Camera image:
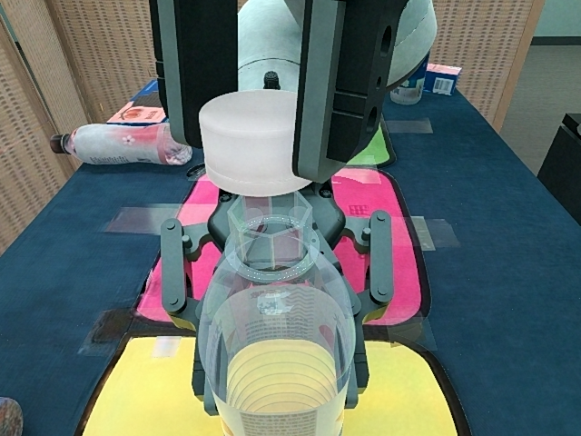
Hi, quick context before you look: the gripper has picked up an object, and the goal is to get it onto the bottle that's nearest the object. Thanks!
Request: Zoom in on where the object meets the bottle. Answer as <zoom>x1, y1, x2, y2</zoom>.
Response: <zoom>180, 90, 430, 340</zoom>
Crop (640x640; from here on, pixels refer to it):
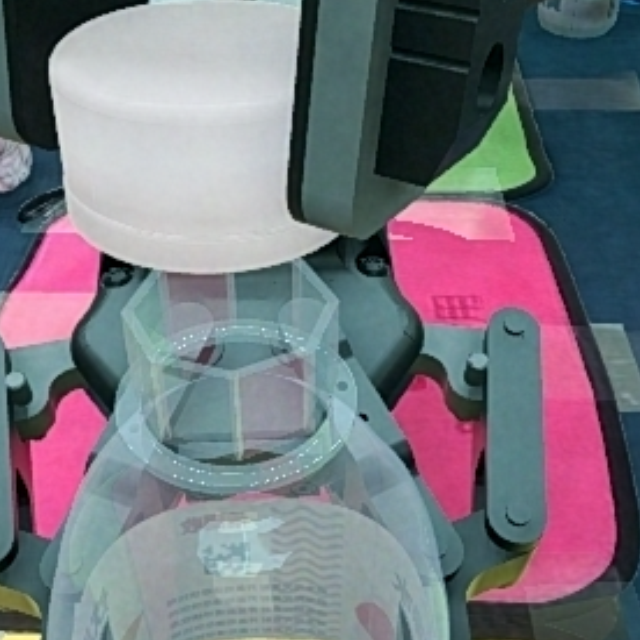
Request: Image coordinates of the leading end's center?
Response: (214, 195)
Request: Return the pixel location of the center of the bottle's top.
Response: (230, 305)
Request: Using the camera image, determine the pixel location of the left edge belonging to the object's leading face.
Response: (68, 201)
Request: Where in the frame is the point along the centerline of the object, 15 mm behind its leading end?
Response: (207, 63)
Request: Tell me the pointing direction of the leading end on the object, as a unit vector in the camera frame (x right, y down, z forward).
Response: [0.00, 0.80, 0.59]
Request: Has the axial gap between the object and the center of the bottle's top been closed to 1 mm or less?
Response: no
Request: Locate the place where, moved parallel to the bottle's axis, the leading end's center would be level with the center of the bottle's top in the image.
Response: (223, 311)
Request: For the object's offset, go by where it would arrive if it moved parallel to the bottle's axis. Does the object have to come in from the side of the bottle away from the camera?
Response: No
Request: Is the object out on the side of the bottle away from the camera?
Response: No
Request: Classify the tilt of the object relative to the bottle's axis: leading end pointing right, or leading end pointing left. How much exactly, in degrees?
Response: left, 1°
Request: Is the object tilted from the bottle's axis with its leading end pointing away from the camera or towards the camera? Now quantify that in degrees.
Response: towards, 2°
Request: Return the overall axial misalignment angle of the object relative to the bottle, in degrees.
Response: 3°
